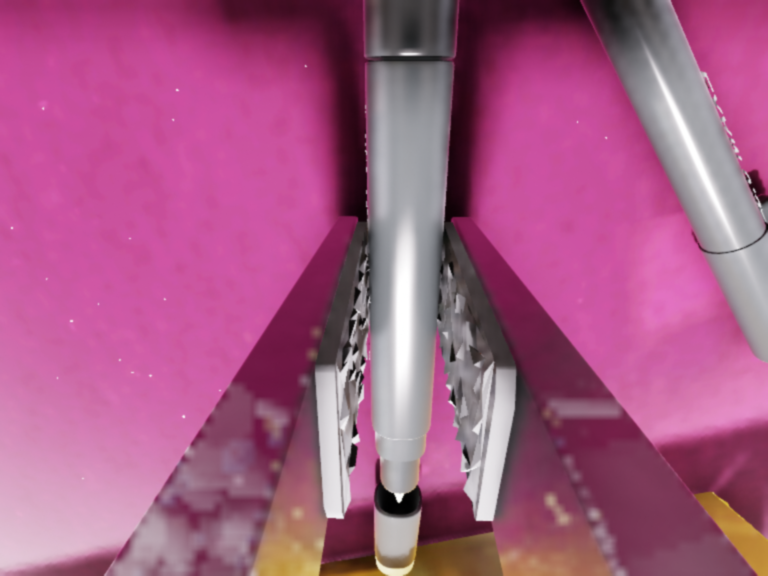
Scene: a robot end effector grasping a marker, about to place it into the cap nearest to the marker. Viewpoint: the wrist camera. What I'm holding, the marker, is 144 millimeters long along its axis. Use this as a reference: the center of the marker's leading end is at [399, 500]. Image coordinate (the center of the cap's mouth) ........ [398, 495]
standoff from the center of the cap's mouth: 0.9 mm
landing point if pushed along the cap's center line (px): [398, 502]
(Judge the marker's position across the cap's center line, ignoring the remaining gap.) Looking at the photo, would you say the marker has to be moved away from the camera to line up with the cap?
Yes
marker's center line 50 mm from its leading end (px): [402, 348]
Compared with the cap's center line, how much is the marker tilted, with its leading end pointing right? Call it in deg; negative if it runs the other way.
1
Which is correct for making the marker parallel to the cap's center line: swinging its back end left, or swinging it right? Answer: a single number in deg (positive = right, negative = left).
1
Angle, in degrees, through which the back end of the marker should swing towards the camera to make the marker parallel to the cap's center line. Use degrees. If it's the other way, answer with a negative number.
-1
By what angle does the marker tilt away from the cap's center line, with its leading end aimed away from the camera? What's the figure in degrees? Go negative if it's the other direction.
1
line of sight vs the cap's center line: 39 deg
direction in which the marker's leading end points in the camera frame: [0.00, 0.90, 0.44]
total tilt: 2 deg
